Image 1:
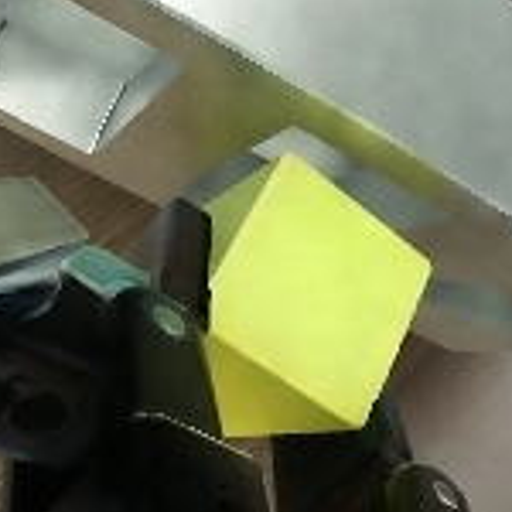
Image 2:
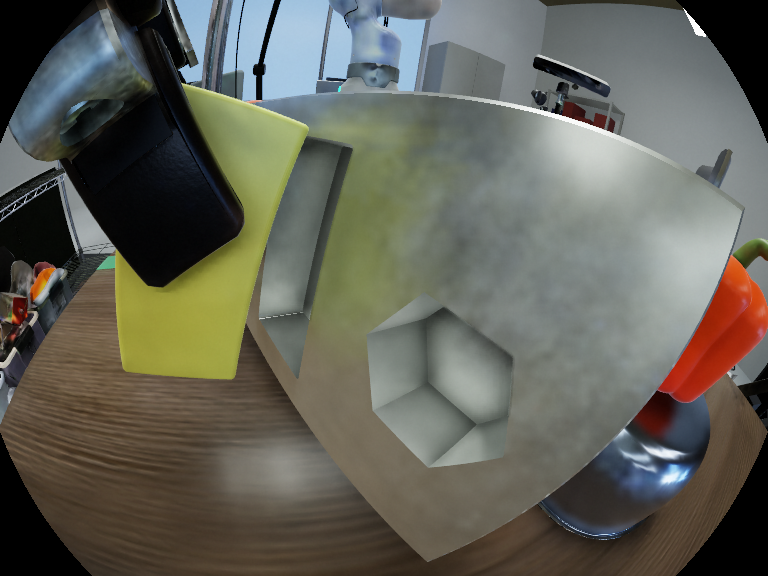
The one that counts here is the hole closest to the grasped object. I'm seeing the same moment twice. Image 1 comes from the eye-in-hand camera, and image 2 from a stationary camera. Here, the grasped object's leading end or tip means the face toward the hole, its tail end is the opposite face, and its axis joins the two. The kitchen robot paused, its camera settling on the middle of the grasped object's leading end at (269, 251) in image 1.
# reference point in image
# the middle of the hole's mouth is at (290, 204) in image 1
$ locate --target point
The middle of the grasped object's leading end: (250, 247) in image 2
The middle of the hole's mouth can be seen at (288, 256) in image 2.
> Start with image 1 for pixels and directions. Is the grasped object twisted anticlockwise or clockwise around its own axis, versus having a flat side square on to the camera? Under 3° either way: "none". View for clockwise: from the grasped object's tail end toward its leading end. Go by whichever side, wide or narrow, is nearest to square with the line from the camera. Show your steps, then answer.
Across its leading end, its midline runs from (203, 202) to (332, 297)
Square to the camera, that would run from (196, 212) to (343, 290)
So it's rolled about 18° clockwise
Final answer: Clockwise
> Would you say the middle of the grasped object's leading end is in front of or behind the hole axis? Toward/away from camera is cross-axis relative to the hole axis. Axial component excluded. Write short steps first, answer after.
Image 1: leading end at (269, 251), hole at (290, 204)
Image 2: leading end at (250, 247), hole at (288, 256)
Let g be the gap along the axis, d the offset away from image 1's camera, and s the offset to the right in image 1
s ≈ -0.5 mm
In image 1 it looks 9.1 mm out along the axis: 0.95 g + 0.32 d = 9.1
In image 2 it looks -2.4 mm across the axis (down is positive): 1.0 d + 0.08 s = -2.4
Solving: g = 10.4 mm, d = -2.4 mm
Final answer: In front
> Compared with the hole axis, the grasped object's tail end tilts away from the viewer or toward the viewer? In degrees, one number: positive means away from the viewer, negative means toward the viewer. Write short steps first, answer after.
If it were straight, the grasped object would be seen about 75° from end-on
It's seen about 64° from end-on
Its tail end leans 75 - 64 = 11° toward the viewer, so its leading end points away from the viewer
Final answer: -11
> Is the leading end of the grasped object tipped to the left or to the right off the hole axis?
Right
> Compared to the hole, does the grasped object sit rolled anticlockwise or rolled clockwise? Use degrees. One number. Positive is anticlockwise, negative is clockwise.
0
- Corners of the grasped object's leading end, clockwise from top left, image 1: (144, 242), (289, 145), (436, 263), (257, 321)
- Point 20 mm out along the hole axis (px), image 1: (252, 304)
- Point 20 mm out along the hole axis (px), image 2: (212, 259)
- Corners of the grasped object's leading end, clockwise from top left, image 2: (280, 126), (312, 126), (236, 381), (224, 313)
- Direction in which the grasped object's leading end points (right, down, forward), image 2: [0.75, 0.12, 0.64]
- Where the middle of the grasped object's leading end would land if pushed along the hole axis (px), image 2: (288, 246)
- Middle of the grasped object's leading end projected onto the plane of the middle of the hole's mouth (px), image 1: (289, 199)
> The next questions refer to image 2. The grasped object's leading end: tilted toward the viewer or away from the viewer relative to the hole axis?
Toward
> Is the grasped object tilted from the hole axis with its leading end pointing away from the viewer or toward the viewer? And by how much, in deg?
Toward, 6°
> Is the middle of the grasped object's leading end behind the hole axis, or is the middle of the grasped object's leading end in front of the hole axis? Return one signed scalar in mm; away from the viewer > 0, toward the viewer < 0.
0.3
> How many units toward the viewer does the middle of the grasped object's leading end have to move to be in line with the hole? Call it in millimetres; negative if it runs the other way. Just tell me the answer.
0.3
